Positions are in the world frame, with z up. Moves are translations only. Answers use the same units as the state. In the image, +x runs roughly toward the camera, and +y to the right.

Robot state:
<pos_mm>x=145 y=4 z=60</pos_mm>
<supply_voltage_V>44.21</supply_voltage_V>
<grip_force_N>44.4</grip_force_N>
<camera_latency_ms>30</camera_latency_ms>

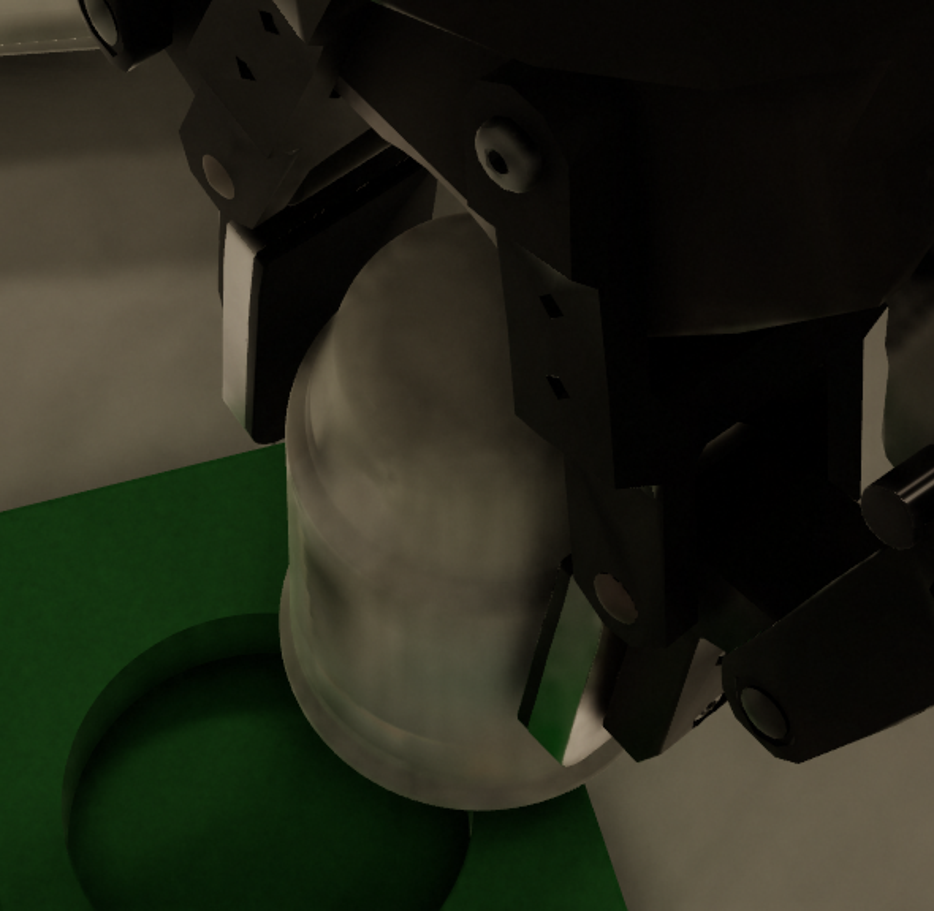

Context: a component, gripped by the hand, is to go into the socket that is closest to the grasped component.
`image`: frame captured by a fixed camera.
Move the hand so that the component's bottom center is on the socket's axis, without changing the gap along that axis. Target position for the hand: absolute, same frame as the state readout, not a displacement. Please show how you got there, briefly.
Now at x=145 y=4 z=60
Move by x=17 y=-23 z=0
x: 145 + 17 = 162
y: 4 - 23 = -19
z: 60 + 0 = 60
Final answer: x=162 y=-19 z=60
